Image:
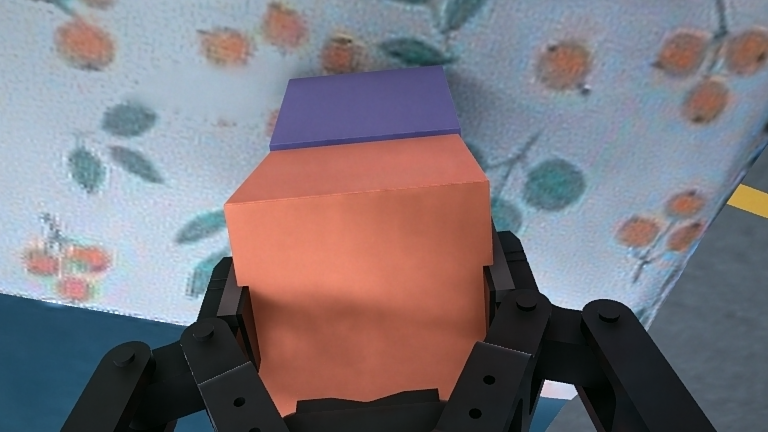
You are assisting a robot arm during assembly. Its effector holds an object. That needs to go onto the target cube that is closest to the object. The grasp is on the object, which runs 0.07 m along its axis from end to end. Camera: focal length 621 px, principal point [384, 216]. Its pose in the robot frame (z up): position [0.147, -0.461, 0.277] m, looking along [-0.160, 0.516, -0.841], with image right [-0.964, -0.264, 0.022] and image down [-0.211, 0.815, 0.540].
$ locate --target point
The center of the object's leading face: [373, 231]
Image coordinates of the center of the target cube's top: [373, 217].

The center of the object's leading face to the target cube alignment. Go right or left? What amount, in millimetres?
0 mm

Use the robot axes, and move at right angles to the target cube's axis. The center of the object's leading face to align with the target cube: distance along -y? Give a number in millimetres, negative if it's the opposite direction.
0

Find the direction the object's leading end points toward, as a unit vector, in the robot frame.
[-0.09, 0.25, -0.96]

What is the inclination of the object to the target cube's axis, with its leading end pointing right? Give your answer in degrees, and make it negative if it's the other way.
+1

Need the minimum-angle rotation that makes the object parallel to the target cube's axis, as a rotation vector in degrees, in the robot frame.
[-14, -5, 0]

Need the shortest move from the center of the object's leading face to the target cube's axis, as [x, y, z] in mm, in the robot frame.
[-0.1, -0.2, 0.0]

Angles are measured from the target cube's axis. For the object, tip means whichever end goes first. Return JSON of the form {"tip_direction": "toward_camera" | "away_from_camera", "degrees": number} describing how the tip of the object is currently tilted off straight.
{"tip_direction": "away_from_camera", "degrees": 15}

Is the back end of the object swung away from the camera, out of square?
No

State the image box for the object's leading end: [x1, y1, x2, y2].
[269, 133, 469, 321]

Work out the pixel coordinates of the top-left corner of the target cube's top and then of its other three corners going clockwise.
[268, 144], [461, 127], [464, 280], [299, 293]

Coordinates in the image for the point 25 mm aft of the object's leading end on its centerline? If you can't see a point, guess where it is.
[372, 255]

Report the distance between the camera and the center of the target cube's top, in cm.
24.7 cm

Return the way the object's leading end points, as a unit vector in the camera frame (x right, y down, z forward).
[0.00, -0.30, 0.95]

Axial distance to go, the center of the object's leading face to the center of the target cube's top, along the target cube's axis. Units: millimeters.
10 mm

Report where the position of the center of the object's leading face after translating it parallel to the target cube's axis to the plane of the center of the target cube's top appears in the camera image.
[373, 217]

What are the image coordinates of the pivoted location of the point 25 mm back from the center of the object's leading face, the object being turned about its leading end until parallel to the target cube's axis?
[373, 272]
